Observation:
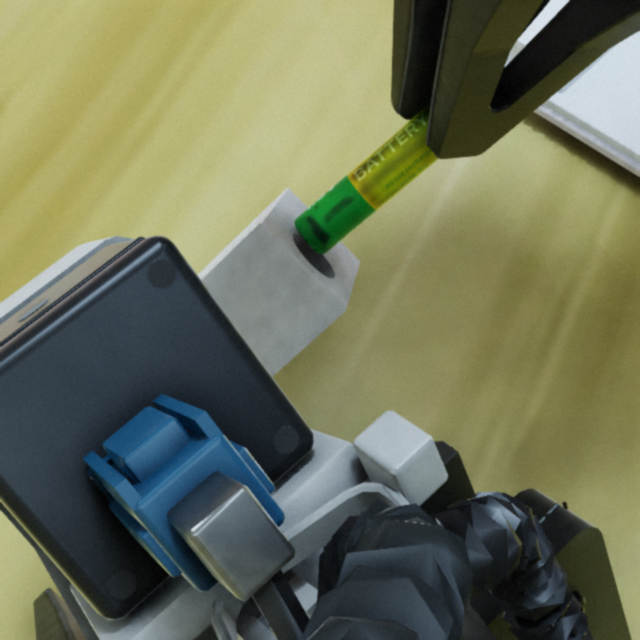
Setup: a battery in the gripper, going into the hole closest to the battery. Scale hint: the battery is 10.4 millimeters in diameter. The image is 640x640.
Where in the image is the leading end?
(308, 238)
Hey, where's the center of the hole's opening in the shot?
(314, 255)
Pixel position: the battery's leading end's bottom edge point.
(323, 256)
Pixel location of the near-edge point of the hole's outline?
(308, 261)
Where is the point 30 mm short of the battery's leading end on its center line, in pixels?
(410, 150)
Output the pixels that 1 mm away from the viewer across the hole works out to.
1.2
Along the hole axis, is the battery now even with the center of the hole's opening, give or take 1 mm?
Yes
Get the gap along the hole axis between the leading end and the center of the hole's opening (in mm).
1 mm
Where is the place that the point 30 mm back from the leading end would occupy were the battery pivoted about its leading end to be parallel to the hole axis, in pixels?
(405, 146)
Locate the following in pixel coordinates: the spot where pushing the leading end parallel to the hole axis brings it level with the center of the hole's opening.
(306, 240)
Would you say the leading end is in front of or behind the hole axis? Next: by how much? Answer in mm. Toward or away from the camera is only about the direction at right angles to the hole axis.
Behind, 4 mm
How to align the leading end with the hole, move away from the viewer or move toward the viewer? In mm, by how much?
Toward, 4 mm
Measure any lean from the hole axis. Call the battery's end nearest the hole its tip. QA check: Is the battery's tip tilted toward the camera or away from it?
The tip is tilted 3° toward the camera.
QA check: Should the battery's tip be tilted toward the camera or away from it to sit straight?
The tip should be tilted 3° away from the camera.
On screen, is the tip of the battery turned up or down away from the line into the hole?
up
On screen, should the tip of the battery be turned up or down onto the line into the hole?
down
